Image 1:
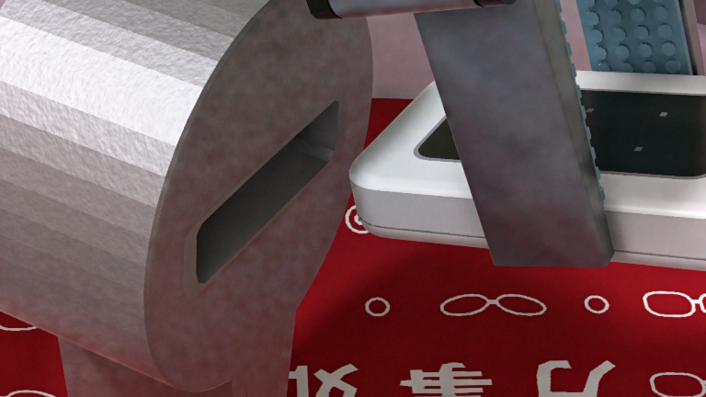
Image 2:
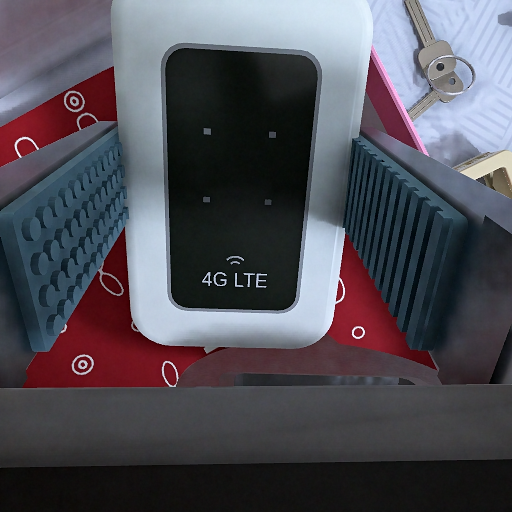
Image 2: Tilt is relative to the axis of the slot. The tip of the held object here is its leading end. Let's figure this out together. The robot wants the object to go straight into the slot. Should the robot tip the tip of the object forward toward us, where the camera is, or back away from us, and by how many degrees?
Forward toward us, 16.2 degrees.
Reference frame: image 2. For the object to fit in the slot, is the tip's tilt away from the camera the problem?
Yes
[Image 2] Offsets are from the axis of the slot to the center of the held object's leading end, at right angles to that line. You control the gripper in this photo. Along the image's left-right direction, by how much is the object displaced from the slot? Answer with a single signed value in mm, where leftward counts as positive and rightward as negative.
+30 mm
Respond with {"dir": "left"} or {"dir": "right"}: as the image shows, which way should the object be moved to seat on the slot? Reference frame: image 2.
{"dir": "right"}
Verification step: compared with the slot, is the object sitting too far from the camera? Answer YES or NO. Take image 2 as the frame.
NO
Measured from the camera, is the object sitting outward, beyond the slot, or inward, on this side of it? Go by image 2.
Inward
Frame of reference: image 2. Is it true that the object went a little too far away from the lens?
No
